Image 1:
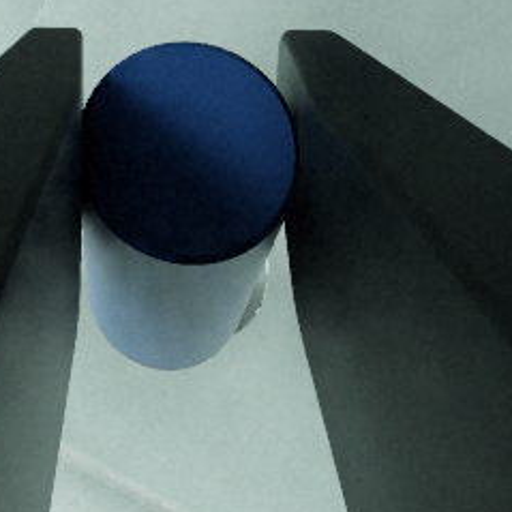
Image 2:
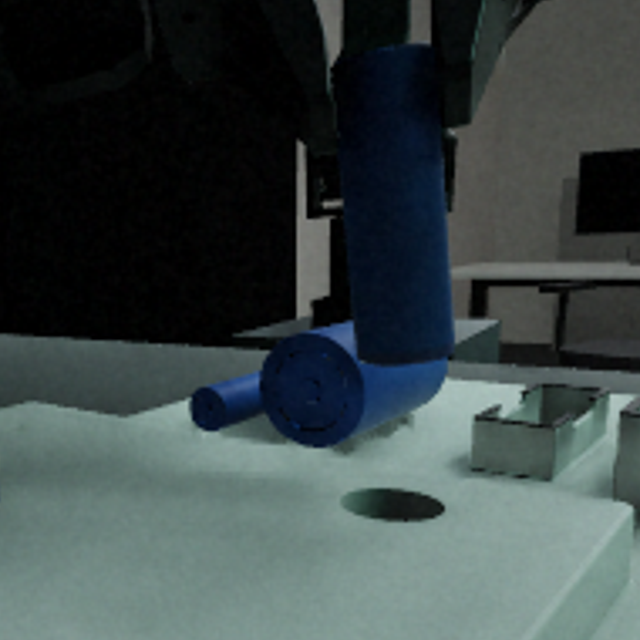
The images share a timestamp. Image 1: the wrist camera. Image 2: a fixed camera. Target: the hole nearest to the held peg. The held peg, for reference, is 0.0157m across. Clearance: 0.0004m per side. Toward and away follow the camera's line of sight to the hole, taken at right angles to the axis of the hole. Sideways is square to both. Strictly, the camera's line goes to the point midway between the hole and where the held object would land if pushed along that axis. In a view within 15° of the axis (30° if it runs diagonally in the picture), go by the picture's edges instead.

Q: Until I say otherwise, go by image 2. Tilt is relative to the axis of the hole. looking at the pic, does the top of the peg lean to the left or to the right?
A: left
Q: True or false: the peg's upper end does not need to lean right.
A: false
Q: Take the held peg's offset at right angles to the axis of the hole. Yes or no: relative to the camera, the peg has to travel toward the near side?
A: Yes
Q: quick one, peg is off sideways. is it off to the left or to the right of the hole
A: to the right
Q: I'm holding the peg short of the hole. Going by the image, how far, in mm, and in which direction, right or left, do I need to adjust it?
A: 1.6 mm, left
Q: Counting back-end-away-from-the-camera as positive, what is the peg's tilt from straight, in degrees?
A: -3.5 degrees
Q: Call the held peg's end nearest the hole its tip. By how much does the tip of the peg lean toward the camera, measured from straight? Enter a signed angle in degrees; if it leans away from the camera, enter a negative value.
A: -3.5°
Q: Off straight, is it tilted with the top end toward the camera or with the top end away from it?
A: Top toward
